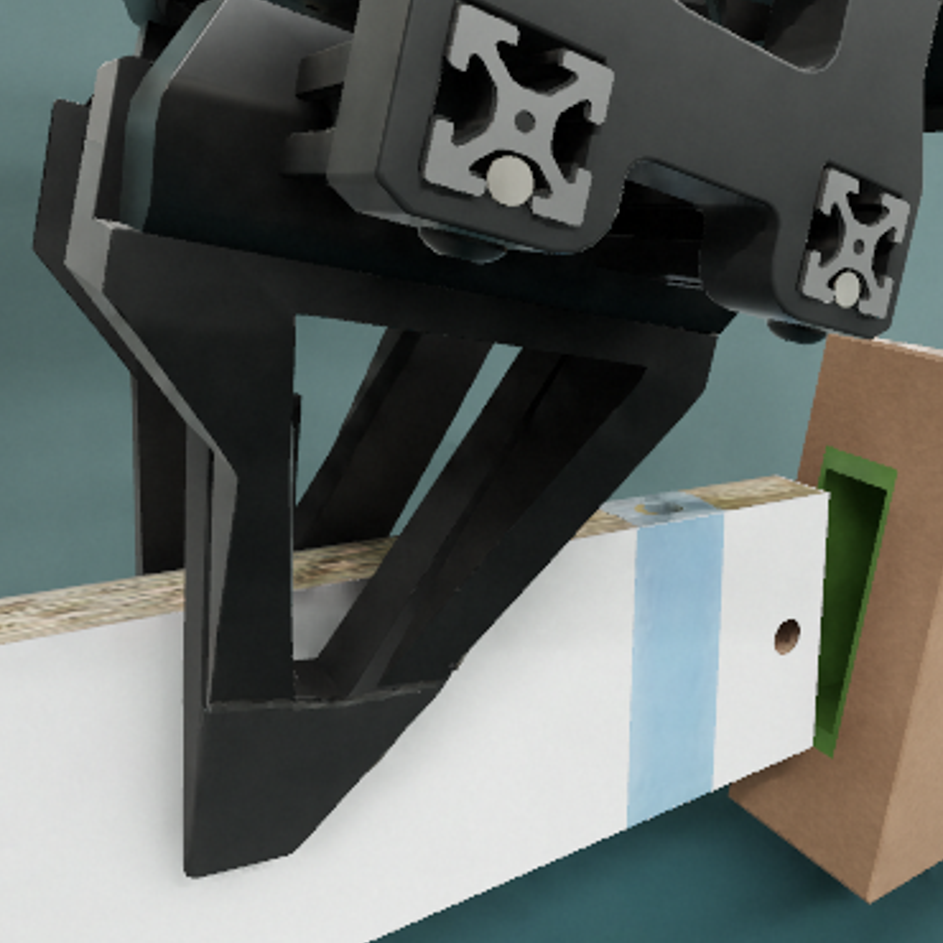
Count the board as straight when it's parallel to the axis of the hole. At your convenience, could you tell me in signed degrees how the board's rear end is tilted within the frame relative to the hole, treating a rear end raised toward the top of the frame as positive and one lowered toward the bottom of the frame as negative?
-5°

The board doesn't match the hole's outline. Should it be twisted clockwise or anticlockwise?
clockwise

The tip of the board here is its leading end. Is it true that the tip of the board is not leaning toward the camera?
No

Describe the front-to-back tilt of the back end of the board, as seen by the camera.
Leaning away from the camera

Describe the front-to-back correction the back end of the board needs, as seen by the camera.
Leaning toward the camera

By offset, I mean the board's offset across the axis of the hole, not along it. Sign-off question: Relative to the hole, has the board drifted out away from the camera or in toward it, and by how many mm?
In toward the camera, 1 mm

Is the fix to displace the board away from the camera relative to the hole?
Yes
